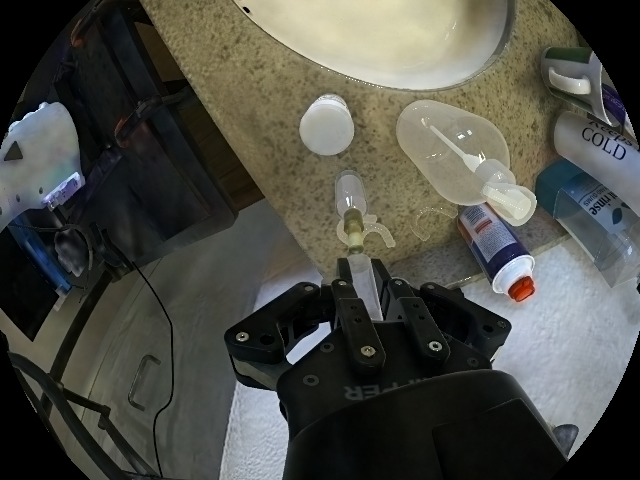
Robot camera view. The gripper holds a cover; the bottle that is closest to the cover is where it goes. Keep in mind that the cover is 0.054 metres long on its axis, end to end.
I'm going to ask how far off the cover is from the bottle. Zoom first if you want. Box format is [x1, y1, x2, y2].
[310, 220, 410, 320]
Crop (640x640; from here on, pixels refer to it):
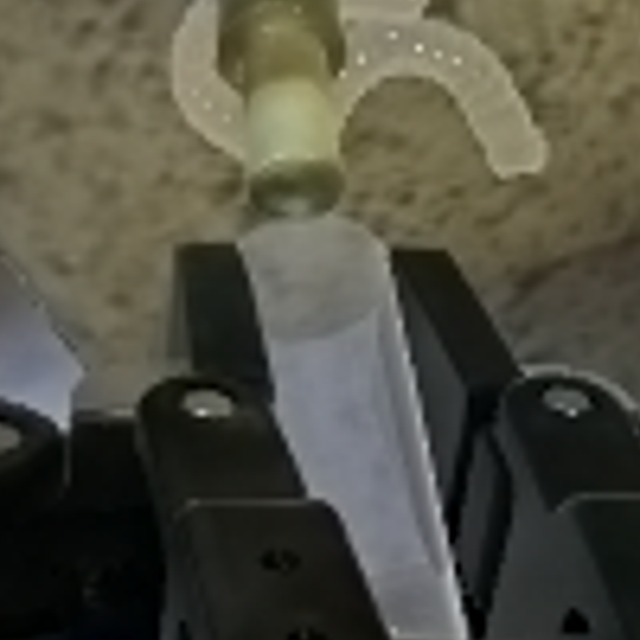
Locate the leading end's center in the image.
[302, 280]
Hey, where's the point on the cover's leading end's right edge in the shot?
[391, 268]
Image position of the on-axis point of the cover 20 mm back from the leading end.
[323, 408]
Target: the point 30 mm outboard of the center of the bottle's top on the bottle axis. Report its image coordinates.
[311, 376]
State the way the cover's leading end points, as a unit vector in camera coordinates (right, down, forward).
[0.00, -0.61, 0.79]
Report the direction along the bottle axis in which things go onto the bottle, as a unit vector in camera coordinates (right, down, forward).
[0.06, -0.63, 0.77]
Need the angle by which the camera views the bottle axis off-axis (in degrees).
42
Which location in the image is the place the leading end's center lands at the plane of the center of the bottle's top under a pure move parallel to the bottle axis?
[295, 204]
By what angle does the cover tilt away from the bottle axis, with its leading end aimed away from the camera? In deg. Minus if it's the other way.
1
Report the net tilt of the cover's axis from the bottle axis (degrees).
4
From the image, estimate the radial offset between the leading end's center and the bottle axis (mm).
2
